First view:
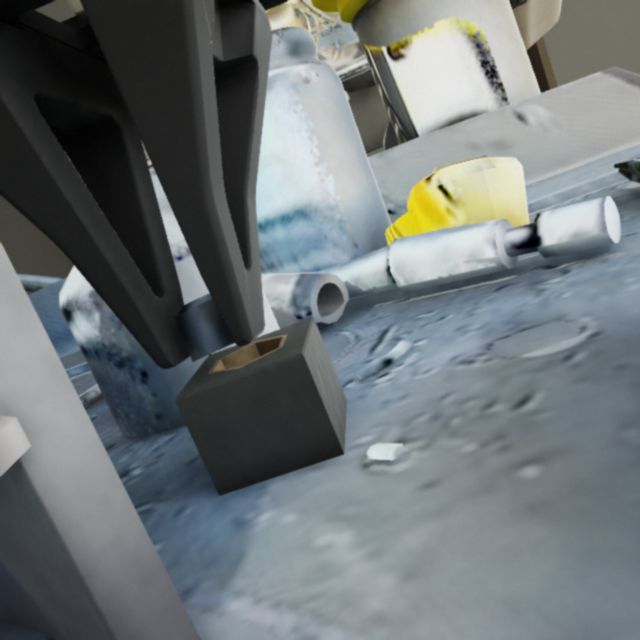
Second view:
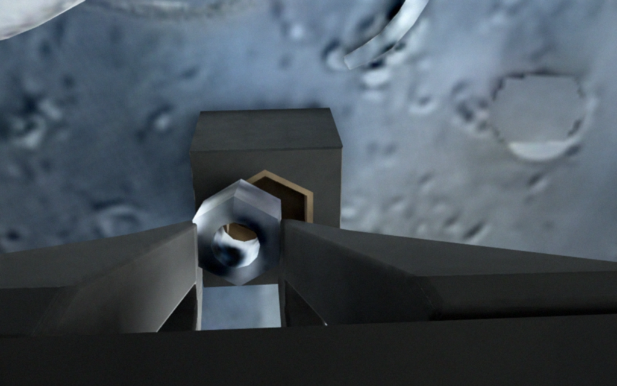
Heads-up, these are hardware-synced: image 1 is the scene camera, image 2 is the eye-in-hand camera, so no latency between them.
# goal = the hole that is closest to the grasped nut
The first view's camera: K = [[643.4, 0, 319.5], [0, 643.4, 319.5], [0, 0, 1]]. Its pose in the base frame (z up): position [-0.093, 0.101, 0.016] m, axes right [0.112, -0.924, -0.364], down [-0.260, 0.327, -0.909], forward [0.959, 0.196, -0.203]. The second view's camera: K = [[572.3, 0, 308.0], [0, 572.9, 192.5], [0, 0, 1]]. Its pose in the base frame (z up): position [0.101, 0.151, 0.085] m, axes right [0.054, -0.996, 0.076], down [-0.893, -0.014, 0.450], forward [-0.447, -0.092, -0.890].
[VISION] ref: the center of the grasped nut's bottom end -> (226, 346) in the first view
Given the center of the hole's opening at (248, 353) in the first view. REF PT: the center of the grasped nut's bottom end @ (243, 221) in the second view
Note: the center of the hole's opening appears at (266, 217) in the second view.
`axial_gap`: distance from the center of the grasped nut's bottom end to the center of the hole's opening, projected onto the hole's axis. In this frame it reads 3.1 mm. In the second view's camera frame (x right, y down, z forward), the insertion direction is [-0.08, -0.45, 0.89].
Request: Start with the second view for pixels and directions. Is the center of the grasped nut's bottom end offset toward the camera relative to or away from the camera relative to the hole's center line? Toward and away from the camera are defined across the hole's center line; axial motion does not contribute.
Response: Toward
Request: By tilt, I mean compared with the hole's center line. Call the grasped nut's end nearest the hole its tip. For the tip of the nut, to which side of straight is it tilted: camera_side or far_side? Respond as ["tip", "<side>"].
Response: ["tip", "far_side"]
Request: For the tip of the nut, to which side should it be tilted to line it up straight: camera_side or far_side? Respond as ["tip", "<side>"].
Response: ["tip", "camera_side"]
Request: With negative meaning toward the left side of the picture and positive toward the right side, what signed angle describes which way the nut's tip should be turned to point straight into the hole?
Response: -4.9°
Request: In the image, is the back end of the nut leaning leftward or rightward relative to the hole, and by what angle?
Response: Leftward, 4.9°
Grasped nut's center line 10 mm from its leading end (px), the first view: (208, 307)
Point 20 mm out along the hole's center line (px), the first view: (213, 273)
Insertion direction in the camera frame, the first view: [0.36, 0.91, 0.20]
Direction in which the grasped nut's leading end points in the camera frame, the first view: [0.42, 0.91, 0.02]
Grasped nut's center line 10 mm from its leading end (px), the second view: (237, 240)
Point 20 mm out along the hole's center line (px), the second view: (268, 275)
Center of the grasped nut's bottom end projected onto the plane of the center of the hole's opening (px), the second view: (243, 213)
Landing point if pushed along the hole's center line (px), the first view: (231, 358)
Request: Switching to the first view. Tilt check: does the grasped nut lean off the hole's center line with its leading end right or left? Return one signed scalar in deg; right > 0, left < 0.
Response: 1.5
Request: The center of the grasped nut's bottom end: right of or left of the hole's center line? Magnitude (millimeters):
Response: Left, 4.0 mm
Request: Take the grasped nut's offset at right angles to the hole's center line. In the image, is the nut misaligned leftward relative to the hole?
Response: Yes
